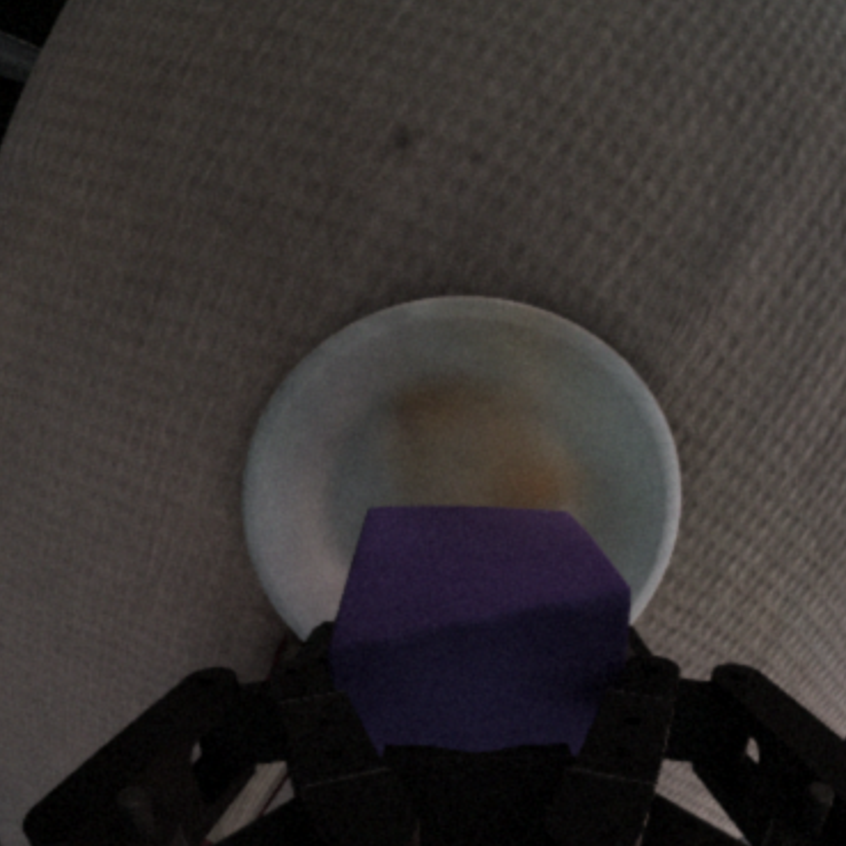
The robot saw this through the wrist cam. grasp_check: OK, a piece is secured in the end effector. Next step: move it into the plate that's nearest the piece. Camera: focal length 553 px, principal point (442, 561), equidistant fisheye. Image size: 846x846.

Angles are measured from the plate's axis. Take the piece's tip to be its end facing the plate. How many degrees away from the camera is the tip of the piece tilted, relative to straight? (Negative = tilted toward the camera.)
-3°

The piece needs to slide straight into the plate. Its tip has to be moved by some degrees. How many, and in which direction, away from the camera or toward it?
3 degrees, away from the camera.

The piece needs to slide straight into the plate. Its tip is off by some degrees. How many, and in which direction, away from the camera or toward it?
3 degrees, toward the camera.

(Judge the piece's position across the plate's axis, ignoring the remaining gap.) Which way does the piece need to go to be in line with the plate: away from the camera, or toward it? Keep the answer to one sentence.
It needs to go toward the camera.

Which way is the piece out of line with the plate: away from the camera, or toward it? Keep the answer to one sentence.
It is out of line away from the camera.
